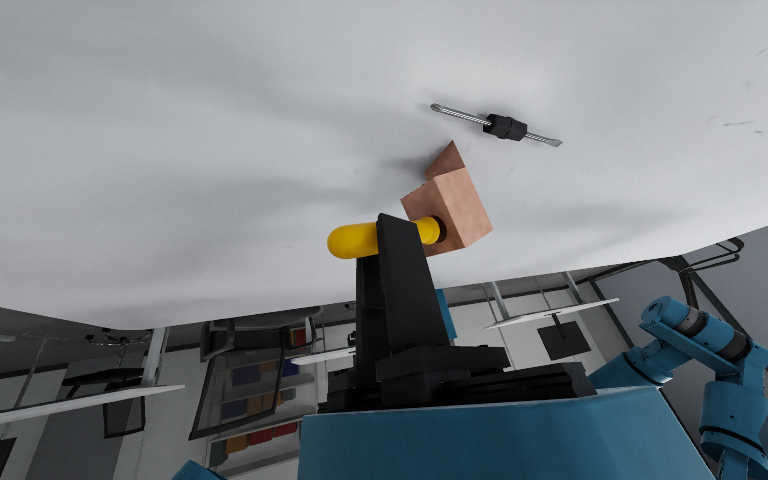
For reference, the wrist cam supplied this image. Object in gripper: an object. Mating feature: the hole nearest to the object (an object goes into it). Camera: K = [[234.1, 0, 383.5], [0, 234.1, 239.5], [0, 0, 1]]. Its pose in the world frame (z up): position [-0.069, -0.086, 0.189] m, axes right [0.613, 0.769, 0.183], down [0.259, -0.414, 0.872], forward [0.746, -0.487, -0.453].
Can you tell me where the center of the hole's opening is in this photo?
(434, 229)
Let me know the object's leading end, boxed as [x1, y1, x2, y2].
[418, 216, 440, 243]
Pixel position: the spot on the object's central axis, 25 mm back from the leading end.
(403, 233)
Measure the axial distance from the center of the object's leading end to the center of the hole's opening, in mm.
3.3
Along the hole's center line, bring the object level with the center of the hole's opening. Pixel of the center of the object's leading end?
(432, 228)
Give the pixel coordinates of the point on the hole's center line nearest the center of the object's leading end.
(431, 230)
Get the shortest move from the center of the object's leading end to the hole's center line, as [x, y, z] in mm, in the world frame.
[-0.4, 1.8, 1.4]
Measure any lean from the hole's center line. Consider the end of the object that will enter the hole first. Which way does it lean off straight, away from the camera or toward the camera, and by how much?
Away from the camera, 8°
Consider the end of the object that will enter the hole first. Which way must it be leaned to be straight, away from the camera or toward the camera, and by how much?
Toward the camera, 8°
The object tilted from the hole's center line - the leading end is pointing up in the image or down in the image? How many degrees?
12° down
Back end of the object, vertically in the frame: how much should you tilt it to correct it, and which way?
12°, down
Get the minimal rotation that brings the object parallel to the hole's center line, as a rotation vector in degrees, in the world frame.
[-1, 10, 9]
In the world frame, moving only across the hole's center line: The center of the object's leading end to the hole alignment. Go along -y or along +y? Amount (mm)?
1.8 mm +y
